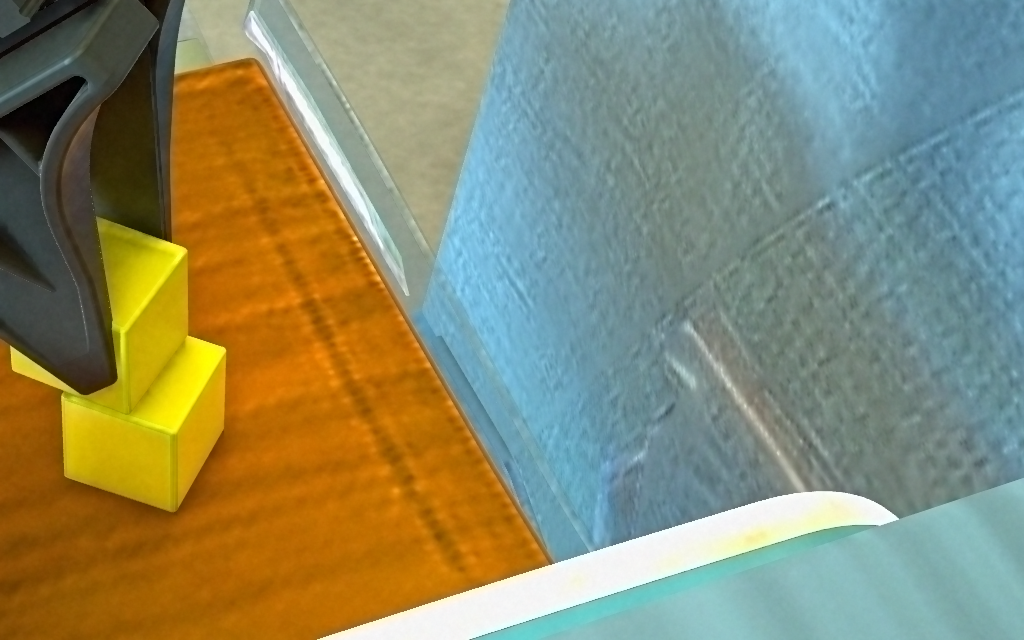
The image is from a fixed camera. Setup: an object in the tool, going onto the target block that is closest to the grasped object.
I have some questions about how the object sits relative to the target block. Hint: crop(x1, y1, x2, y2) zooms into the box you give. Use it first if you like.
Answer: crop(0, 230, 340, 570)
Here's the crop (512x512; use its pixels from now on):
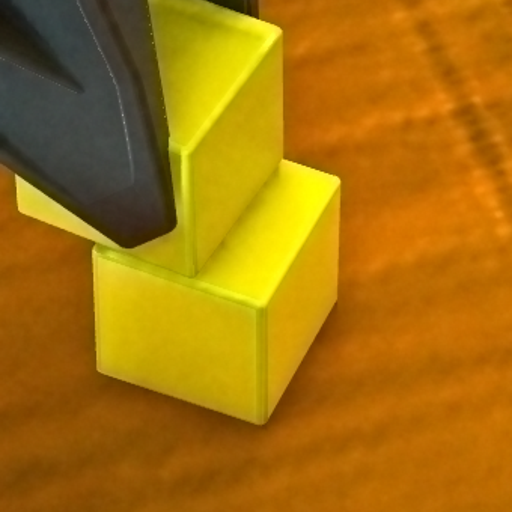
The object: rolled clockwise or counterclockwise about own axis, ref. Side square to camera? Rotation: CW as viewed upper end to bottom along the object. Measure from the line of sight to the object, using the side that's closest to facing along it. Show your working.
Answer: Across its bottom, its midline runs from (63,150) to (242,219)
Square to the camera, that would run from (50,191) to (253,178)
So it's rolled about 32° clockwise
Answer: clockwise
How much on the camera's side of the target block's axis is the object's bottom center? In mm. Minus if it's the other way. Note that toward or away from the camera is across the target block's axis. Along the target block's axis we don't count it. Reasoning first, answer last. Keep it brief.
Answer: Bottom at (152,184), target block at (217,212)
Gap along the axis ≈ 1.0 mm
Pushed straight on, it lands at (152,189)
Its miss has a component of 25.0 px farther from the camera
Scale that way ≈ 4.82 px/mm
Offset = 25.0 / 4.82 = 5.2 mm
Answer: -5.2
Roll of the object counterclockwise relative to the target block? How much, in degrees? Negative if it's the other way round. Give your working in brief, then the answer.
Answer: Across its bottom, its midline runs from (63,150) to (242,219)
Matched to the target block, that would run from (60,155) to (245,214)
So it's rolled about 4° clockwise
Answer: -4
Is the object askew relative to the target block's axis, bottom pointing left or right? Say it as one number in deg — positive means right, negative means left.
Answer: +1
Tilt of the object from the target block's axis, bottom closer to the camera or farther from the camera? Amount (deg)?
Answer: farther, 1 degree
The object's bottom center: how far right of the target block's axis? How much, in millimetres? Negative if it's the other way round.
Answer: -9.8
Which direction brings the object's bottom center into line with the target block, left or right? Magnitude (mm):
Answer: right, 9.8 mm
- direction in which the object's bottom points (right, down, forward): [-0.09, 0.67, 0.74]
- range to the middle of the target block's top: 53.5 cm
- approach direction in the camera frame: [-0.10, 0.69, 0.72]
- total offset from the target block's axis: 11.1 mm
